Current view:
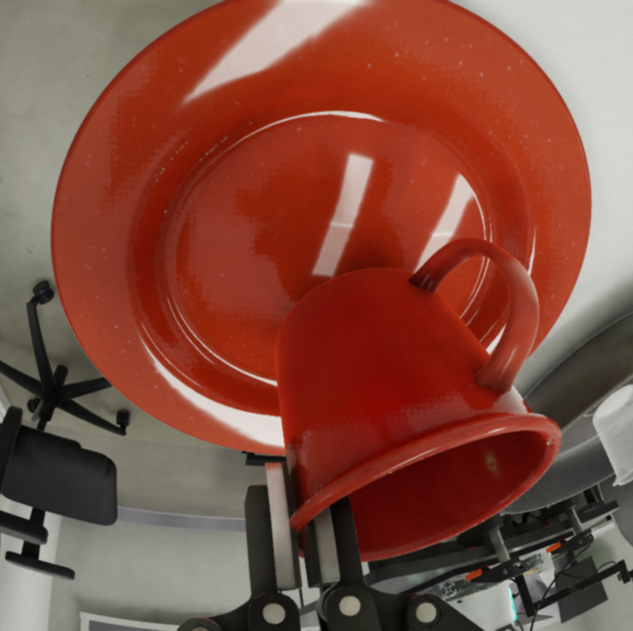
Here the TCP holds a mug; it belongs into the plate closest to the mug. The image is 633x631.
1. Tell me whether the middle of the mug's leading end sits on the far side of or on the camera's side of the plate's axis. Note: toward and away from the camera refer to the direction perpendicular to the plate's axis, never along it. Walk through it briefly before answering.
Leading end at x=363, y=342, plate at x=346, y=311
Gap along the axis ≈ 9.4 mm
Pushed straight in, it lands at x=359, y=328
Its miss has a component of 19.9 px away from the camera
Scale that way ≈ 1.63 px/mm
Offset = 19.9 / 1.63 = 12.2 mm
So: far side

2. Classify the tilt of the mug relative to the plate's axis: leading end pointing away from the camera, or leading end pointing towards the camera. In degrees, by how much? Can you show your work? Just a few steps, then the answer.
Leading end at x=363, y=342
50 mm back along its center line: x=402, y=434
If it were straight, that would be at x=391, y=440
The difference has a component of 1.9 px towards the camera
At about 1.29 px/mm, that's 1.9 / 1.29 = 1.5 mm
Its tail end leans asin(1.5 / 50) = 2° that way, so its leading end points away from the camera
So: 2° away

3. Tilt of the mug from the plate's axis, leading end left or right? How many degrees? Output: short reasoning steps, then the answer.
Leading end at x=363, y=342
50 mm back along its center line: x=402, y=434
If it were straight, that would be at x=391, y=440
The difference has a component of 11.5 px right
At about 2.81 px/mm, that's 11.5 / 2.81 = 4.1 mm
Its tail end leans asin(4.1 / 50) = 5° that way, so its leading end points left
So: 5° left

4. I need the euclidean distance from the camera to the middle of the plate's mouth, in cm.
16.6 cm

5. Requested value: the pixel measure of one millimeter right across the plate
2.3

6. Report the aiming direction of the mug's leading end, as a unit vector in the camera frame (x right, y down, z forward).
[-0.22, -0.61, 0.77]

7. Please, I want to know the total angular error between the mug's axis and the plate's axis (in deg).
5
